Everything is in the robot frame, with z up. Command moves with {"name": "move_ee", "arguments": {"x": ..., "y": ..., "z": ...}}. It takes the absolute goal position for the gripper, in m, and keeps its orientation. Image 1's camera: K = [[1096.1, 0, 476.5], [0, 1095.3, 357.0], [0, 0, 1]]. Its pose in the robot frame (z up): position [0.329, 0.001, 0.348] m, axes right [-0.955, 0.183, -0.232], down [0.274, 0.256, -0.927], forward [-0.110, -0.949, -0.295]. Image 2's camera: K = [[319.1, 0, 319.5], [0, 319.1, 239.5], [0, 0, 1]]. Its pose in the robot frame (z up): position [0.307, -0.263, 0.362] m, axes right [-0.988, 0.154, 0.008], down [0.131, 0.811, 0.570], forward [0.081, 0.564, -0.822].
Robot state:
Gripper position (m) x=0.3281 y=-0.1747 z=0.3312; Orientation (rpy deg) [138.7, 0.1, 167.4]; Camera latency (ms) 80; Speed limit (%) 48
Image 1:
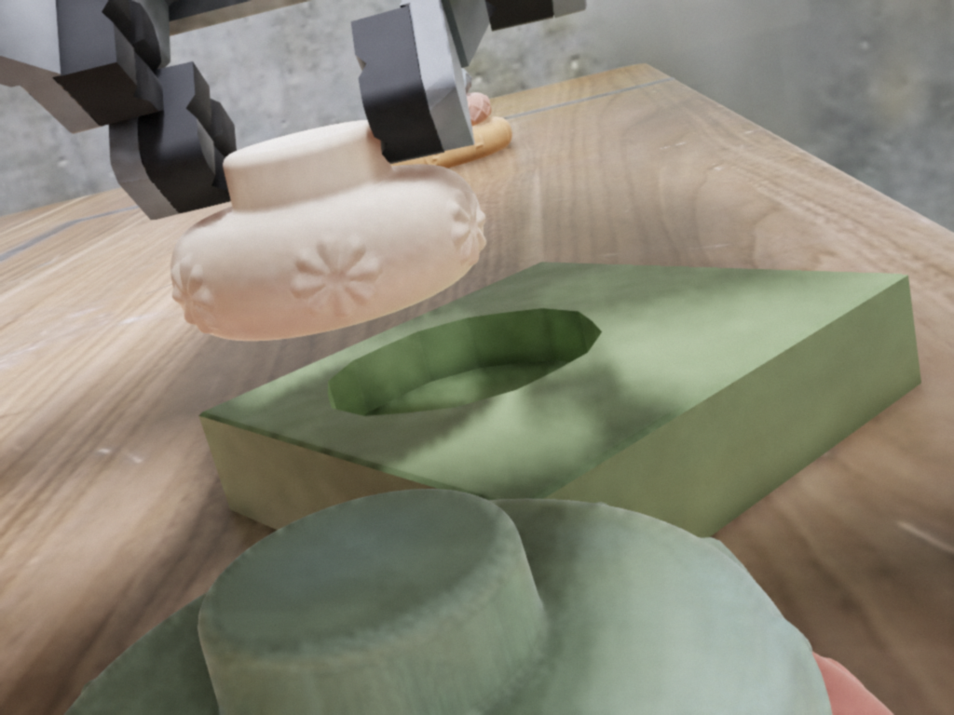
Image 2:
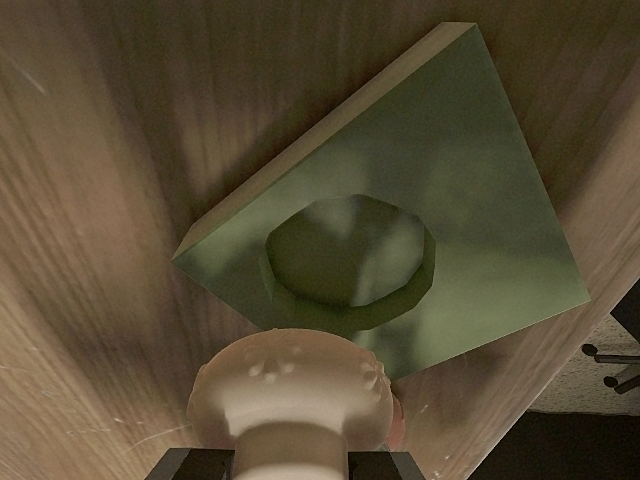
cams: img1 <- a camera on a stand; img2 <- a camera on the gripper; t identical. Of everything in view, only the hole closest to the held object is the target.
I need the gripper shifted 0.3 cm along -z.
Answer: {"name": "move_ee", "arguments": {"x": 0.3281, "y": -0.1747, "z": 0.3282}}
